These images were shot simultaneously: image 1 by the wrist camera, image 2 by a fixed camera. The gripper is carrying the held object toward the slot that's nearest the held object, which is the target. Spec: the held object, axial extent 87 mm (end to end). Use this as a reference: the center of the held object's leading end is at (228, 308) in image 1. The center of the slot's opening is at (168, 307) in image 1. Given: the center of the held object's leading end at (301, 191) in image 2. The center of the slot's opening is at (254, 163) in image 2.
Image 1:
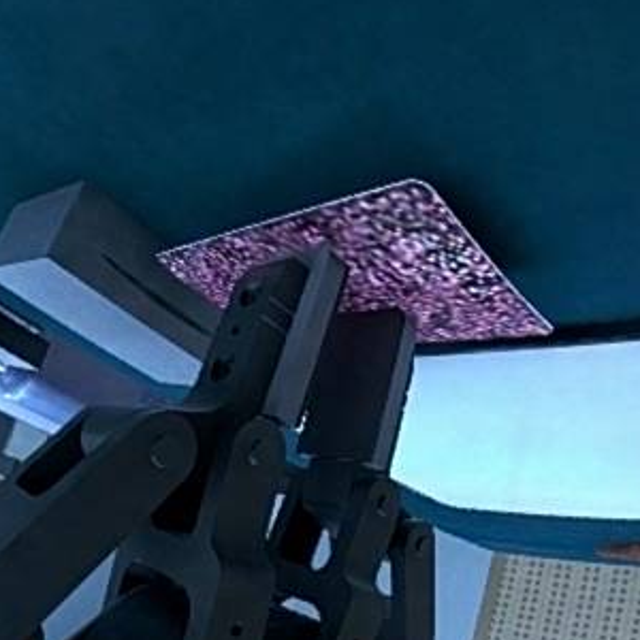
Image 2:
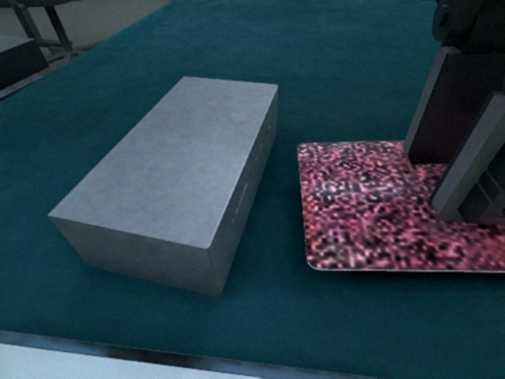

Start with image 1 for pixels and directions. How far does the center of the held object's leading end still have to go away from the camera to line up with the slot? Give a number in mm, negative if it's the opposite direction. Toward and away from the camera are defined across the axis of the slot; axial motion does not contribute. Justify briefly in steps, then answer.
Image 1: leading end at (228, 308), slot at (168, 307)
Image 2: leading end at (301, 191), slot at (254, 163)
Let g be the gap along the axis, d the offset away from image 1's camera, and s the offset downward in image 1
s ≈ 1.0 mm
In image 1 it looks 17.7 mm out along the axis: 0.66 g + 0.75 d = 17.7
In image 2 it looks 16.8 mm out along the axis: 0.98 g - 0.07 d - 0.19 s = 16.8
Solving: g = 17.9 mm, d = 7.9 mm
Answer: -7.9

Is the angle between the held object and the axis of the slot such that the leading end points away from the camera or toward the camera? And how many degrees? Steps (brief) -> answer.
Leading end at (228, 308)
50 mm back along its center line: (356, 291)
If it were straight, that would be at (380, 303)
The difference has a component of 19.6 px toward the camera
At about 2.05 px/mm, that's 19.6 / 2.05 = 9.6 mm
Its back end leans asin(9.6 / 50) = 11° that way, so its leading end points away from the camera
Answer: Away, 11°

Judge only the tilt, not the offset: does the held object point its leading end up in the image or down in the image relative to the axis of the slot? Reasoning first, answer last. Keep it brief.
Leading end at (228, 308)
50 mm back along its center line: (356, 291)
If it were straight, that would be at (380, 303)
The difference has a component of 12.2 px up in the image
At about 4.24 px/mm, that's 12.2 / 4.24 = 2.9 mm
Its back end leans asin(2.9 / 50) = 3° that way, so its leading end points down in the image
Answer: Down

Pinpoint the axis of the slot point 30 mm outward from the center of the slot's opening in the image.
(241, 304)

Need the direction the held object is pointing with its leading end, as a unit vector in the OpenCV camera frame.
[-0.66, 0.10, 0.74]

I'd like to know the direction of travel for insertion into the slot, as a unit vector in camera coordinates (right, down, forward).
[-0.79, 0.04, 0.61]

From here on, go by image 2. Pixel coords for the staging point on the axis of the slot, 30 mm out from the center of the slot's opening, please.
(340, 175)

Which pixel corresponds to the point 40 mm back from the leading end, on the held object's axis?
(426, 190)

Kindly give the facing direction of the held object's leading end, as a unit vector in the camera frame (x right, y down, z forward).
[-1.00, 0.01, 0.09]

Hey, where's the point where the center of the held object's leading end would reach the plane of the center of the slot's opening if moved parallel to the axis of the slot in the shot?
(249, 183)

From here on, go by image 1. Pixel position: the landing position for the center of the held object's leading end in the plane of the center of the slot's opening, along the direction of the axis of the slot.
(187, 309)
